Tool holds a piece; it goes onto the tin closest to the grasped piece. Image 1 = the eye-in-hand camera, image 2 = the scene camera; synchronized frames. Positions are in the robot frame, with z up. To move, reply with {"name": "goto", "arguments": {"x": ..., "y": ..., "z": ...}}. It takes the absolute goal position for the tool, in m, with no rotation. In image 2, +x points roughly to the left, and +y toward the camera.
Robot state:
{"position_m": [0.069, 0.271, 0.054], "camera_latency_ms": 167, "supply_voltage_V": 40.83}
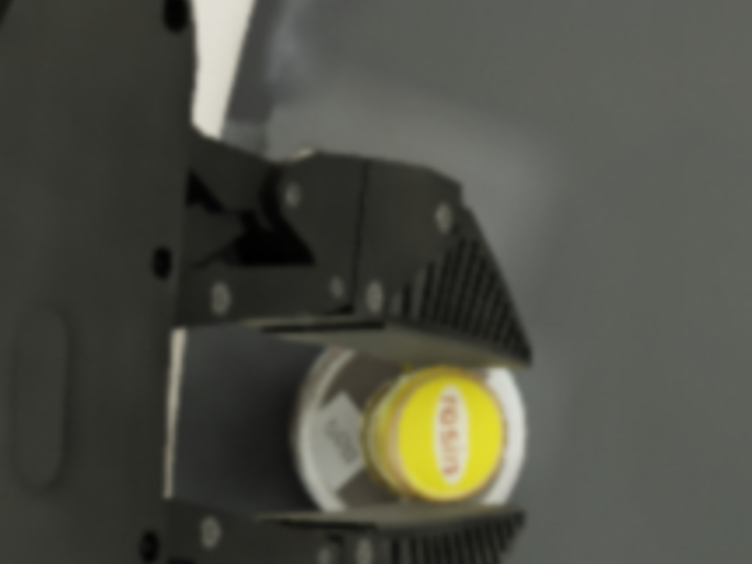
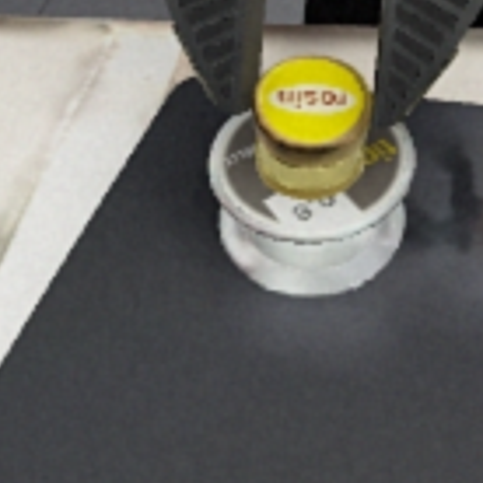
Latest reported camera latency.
167 ms
